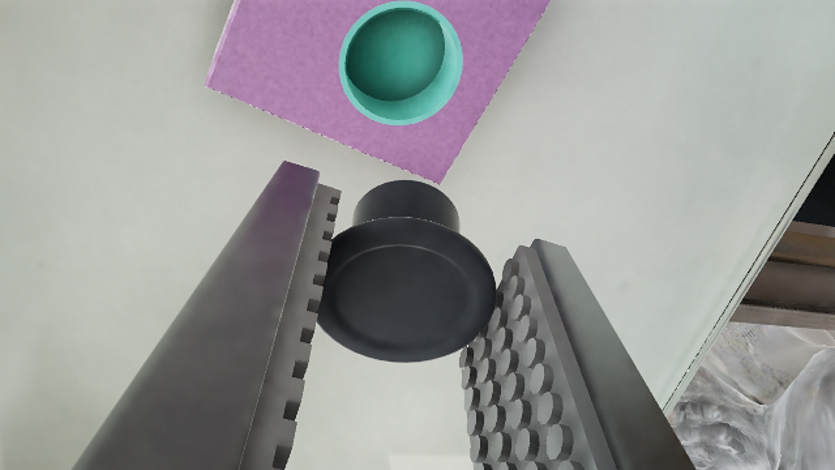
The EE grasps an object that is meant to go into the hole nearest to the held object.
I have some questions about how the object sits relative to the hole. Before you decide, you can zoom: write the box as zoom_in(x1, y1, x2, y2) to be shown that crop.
zoom_in(90, 0, 510, 420)
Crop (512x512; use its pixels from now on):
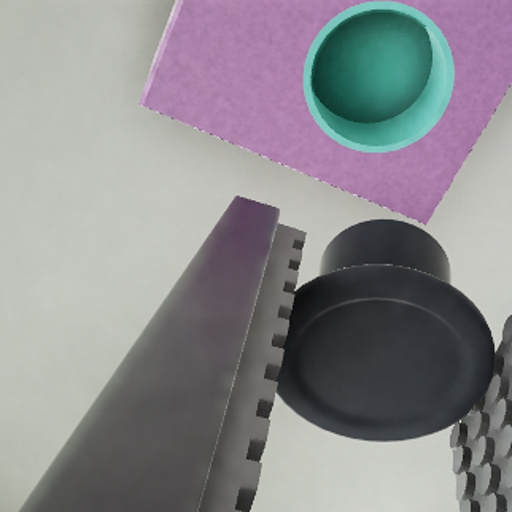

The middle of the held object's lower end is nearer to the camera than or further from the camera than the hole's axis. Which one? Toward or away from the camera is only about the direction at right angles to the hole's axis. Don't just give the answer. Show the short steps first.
Leading end at (385, 272), hole at (379, 80)
Gap along the axis ≈ 31.3 mm
Pushed straight in, it lands at (352, 170)
Its miss has a component of 72.3 px further from the camera
Scale that way ≈ 6.14 px/mm
Offset = 72.3 / 6.14 = 11.8 mm
Answer: further

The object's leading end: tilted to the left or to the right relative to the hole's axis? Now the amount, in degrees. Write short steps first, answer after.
Leading end at (385, 272)
10 mm back along its center line: (382, 325)
If it were straight, that would be at (399, 318)
The difference has a component of 19.4 px to the left
At about 8.79 px/mm, that's 19.4 / 8.79 = 2.2 mm
Its back end leans asin(2.2 / 10) = 13° that way, so its leading end points to the right
Answer: 13° right

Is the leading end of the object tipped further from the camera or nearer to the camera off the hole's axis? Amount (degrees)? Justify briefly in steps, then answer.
Leading end at (385, 272)
10 mm back along its center line: (382, 325)
If it were straight, that would be at (399, 318)
The difference has a component of 1.4 px further from the camera
At about 7.09 px/mm, that's 1.4 / 7.09 = 0.2 mm
Its back end leans asin(0.2 / 10) = 1° that way, so its leading end points nearer to the camera
Answer: 1° nearer

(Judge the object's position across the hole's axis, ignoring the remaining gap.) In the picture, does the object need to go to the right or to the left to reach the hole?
It needs to go to the right.

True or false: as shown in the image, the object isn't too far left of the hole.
False

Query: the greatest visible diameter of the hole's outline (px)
139

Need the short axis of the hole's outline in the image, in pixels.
133

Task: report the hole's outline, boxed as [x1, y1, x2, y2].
[311, 9, 447, 145]

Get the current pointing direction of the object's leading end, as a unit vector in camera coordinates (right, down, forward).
[0.02, -0.62, 0.79]

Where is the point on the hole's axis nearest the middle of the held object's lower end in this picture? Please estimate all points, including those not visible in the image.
(423, 164)
